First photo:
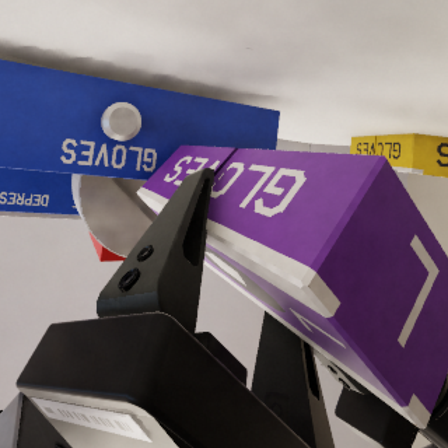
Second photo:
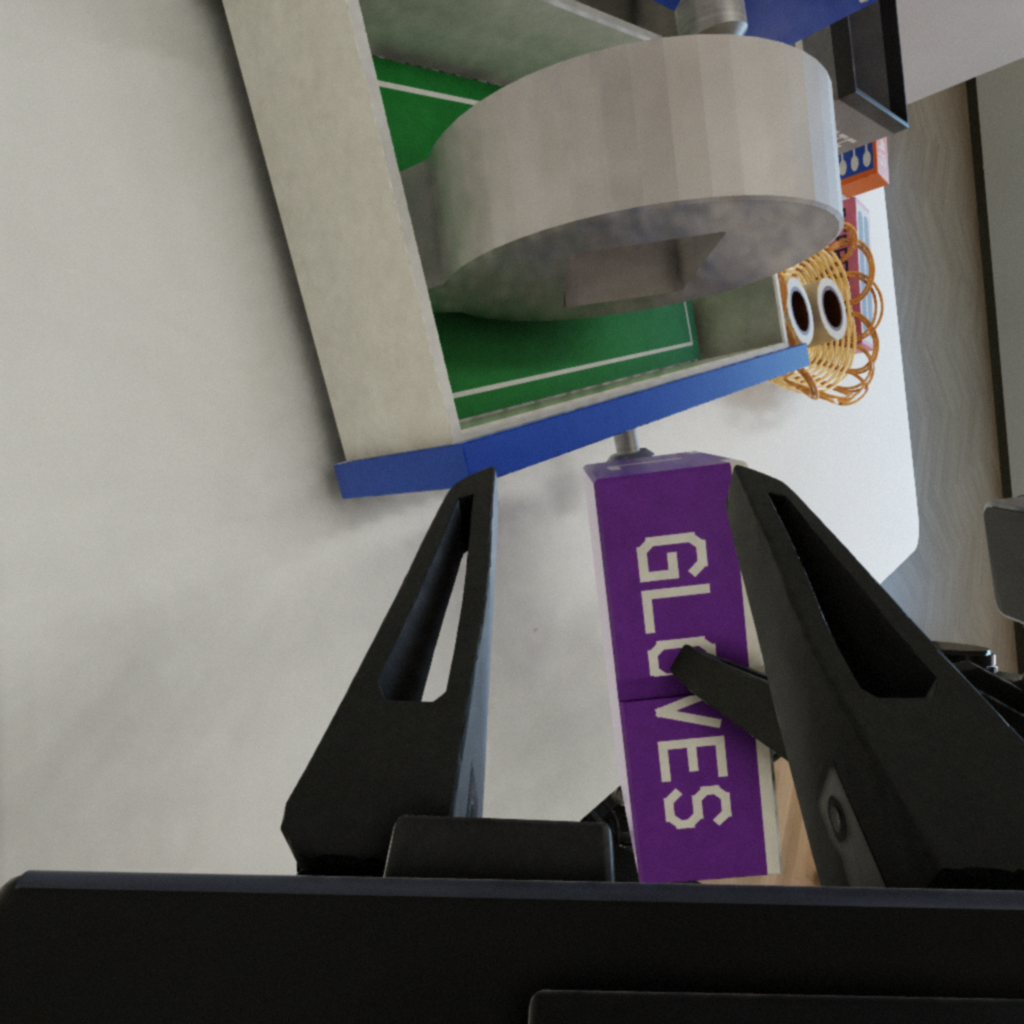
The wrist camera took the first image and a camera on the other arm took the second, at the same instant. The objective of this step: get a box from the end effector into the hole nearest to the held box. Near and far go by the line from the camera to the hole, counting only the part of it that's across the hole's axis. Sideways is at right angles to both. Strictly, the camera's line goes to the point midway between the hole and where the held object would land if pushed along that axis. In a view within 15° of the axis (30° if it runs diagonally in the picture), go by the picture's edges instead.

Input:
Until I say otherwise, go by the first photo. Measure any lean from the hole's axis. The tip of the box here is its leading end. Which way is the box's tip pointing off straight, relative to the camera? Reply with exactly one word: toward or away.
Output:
away
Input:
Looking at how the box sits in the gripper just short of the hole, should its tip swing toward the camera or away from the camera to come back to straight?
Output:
Its tip should swing 3° toward the camera.
